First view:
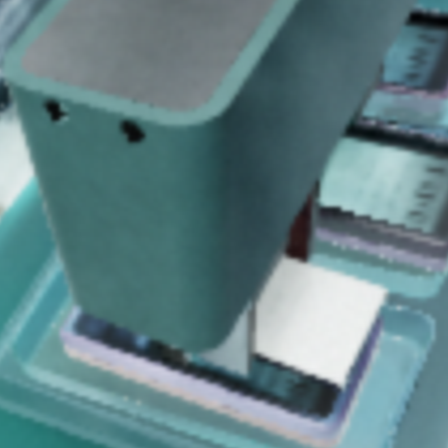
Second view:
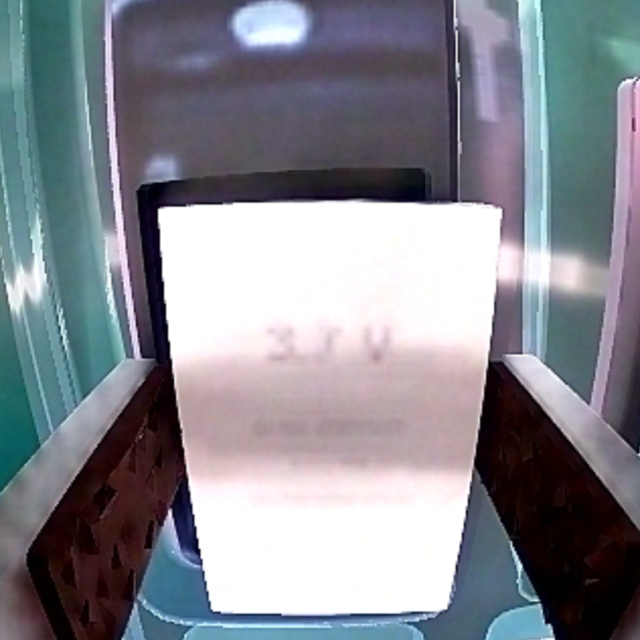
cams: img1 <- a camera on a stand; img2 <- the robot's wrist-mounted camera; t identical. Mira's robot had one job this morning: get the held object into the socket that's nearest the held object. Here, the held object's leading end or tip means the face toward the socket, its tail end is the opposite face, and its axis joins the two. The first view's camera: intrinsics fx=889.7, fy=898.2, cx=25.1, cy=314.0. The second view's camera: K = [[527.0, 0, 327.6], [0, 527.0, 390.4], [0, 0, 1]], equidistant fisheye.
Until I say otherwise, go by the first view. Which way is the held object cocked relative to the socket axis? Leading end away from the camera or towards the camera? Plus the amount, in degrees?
1° towards
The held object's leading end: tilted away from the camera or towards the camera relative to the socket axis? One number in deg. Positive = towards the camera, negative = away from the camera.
1
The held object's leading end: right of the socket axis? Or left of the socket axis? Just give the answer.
right
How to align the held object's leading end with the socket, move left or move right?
left
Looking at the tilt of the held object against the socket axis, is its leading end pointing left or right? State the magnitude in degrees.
2° left
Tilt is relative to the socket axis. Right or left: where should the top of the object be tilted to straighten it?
left
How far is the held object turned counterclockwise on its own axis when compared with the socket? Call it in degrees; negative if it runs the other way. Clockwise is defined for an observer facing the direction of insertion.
-2
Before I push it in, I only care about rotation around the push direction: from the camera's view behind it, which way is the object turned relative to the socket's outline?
Clockwise
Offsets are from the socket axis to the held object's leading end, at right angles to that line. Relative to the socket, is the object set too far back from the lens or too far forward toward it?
Too far back from the lens, 4.5 mm.
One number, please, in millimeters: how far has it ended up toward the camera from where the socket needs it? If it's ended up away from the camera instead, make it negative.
-4.5 mm
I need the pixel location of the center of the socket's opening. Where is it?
(254, 334)
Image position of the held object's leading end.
(268, 309)
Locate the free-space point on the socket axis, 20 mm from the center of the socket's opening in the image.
(252, 302)
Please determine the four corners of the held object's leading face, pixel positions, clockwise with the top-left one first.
(207, 238), (386, 297), (340, 392), (156, 321)
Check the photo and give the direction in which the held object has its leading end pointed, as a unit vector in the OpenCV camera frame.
[0.20, 0.58, 0.79]
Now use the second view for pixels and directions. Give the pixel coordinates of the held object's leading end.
(329, 436)
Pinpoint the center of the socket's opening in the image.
(291, 393)
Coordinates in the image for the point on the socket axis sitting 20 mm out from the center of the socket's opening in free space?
(277, 457)
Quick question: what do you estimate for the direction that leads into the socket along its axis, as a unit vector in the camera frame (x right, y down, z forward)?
[0.03, -0.40, 0.92]
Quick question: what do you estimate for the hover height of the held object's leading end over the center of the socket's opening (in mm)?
8.7
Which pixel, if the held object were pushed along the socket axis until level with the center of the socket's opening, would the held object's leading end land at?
(331, 410)
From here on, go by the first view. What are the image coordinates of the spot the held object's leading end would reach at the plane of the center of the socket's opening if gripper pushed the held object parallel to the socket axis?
(269, 323)
